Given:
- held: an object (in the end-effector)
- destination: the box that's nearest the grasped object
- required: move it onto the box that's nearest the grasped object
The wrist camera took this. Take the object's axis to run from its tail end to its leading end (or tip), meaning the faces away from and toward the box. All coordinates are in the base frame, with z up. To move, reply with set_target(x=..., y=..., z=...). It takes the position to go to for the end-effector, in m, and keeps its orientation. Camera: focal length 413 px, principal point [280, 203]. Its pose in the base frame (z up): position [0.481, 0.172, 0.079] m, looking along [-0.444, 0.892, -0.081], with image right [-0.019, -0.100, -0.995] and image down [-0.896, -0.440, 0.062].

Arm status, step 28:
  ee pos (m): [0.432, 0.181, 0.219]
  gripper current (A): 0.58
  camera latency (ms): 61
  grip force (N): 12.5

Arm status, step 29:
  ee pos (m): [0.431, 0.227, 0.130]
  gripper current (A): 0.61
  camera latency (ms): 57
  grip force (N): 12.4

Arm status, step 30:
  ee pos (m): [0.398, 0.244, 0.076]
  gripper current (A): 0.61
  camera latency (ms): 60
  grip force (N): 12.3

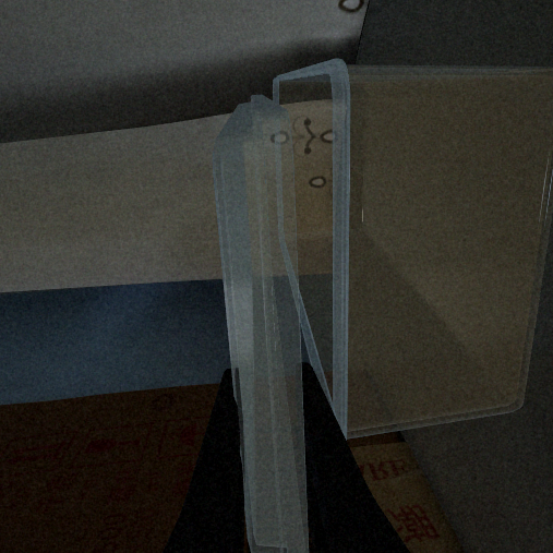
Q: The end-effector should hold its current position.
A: set_target(x=0.398, y=0.244, z=0.076)
